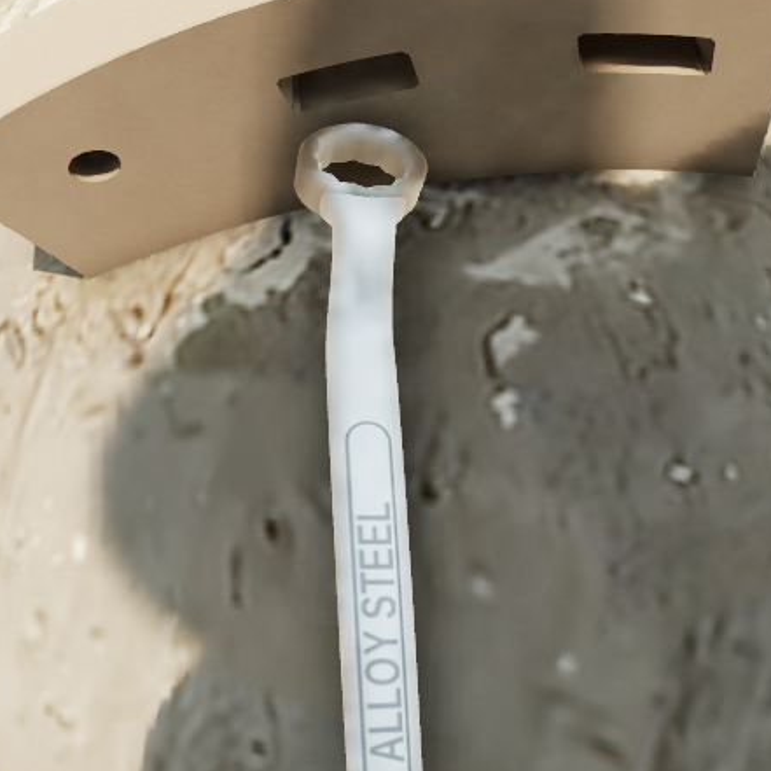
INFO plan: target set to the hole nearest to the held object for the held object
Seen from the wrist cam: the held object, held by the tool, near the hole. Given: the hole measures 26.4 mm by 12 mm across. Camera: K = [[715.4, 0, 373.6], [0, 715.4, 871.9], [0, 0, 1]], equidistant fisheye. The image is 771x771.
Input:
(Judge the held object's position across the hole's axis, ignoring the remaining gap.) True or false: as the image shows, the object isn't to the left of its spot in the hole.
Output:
True
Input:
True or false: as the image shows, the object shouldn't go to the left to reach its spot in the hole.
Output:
False
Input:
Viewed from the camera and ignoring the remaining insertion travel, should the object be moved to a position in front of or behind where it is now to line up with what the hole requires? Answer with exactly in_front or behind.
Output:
in_front
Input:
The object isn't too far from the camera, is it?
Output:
Yes, it is.
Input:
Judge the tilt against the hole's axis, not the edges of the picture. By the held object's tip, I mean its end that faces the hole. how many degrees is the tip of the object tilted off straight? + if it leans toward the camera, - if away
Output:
-4.3°
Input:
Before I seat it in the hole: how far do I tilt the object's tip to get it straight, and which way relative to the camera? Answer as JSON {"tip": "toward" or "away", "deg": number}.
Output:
{"tip": "toward", "deg": 4.3}
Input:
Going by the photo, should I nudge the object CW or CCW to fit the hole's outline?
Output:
Nudge it 25.4° CCW.
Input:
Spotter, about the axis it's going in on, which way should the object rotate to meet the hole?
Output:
Counterclockwise
